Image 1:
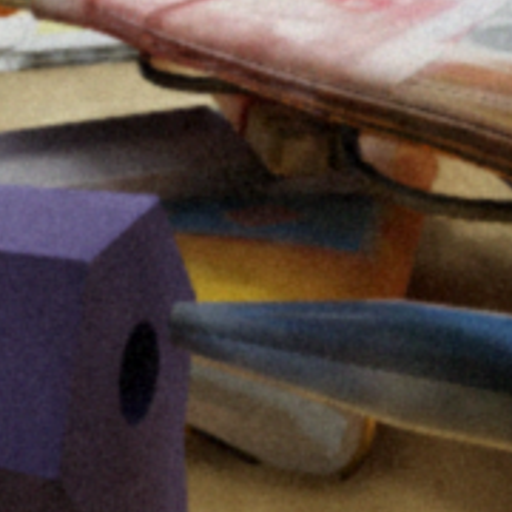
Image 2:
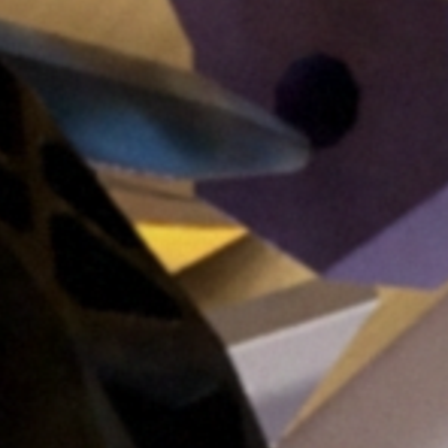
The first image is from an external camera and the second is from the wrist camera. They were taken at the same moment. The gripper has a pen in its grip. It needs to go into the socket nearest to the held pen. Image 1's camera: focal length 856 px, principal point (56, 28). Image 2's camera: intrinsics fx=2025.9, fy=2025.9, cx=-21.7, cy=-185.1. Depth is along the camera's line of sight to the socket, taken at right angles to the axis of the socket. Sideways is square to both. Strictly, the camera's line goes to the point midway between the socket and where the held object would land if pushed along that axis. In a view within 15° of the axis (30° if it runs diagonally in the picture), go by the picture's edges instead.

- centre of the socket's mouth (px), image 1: (140, 372)
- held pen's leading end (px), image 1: (175, 324)
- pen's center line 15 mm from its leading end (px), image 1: (342, 350)
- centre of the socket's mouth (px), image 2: (315, 101)
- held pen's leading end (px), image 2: (292, 149)
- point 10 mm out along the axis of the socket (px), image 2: (259, 88)
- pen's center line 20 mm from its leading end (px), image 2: (167, 124)
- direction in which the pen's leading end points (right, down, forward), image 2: [0.65, 0.23, 0.73]
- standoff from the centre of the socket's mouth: 2.5 mm
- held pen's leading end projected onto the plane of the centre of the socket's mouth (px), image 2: (306, 152)
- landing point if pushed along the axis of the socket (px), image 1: (150, 320)

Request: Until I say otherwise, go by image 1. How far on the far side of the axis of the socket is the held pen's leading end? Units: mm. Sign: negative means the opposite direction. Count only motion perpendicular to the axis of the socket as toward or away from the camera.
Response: 1.1

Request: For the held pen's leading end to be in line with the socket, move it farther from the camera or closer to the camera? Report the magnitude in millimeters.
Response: 1.1 mm closer

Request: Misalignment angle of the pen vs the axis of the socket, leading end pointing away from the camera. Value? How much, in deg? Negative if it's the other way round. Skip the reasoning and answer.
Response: -1

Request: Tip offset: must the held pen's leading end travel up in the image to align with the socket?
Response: no

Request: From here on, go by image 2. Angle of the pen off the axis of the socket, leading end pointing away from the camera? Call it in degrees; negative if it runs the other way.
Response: -1

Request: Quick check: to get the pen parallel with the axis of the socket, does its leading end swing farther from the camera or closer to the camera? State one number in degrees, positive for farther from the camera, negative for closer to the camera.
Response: 1

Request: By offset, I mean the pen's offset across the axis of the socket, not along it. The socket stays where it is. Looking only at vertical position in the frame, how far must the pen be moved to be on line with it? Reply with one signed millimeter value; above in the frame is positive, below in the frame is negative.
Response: +4.8 mm

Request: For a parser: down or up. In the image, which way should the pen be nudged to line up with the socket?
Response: up
